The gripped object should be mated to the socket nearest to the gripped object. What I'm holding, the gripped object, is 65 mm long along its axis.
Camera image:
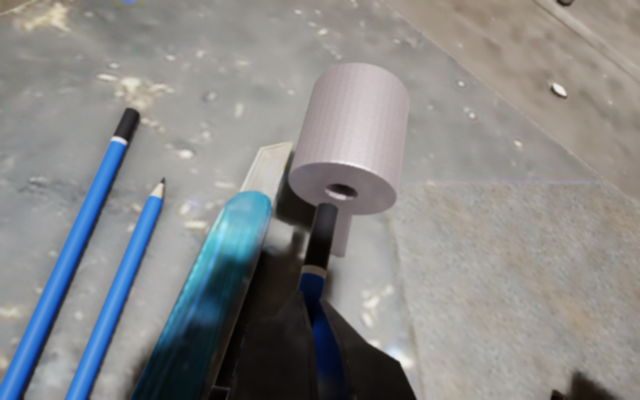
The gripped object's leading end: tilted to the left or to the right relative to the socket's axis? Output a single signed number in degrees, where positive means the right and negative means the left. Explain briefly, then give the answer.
Leading end at [328, 205]
30 mm back along its center line: [309, 291]
If it were straight, that would be at [309, 294]
The difference has a component of 0.3 px to the right
At about 3.37 px/mm, that's 0.3 / 3.37 = 0.1 mm
Its back end leans asin(0.1 / 30) = 0° that way
Answer: 0
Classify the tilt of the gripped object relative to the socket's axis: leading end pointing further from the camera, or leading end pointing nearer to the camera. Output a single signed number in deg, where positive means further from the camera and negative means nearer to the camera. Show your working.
If it were straight, the gripped object would be seen about 66° from end-on
It's seen about 58° from end-on
Its back end leans 66 - 58 = 8° nearer to the camera, so its leading end points further from the camera
Answer: 8
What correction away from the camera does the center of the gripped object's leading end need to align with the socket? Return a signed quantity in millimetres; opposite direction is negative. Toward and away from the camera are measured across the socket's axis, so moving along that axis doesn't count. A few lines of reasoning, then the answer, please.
Leading end at [328, 205], socket at [341, 192]
Gap along the axis ≈ 2.6 mm
Pushed straight in, it lands at [330, 198]
Its miss has a component of 8.5 px further from the camera
Scale that way ≈ 1.3 px/mm
Offset = 8.5 / 1.3 = 6.5 mm
Answer: -6.5
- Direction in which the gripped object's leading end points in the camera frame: [0.20, -0.82, 0.53]
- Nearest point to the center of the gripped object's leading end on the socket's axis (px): [339, 199]
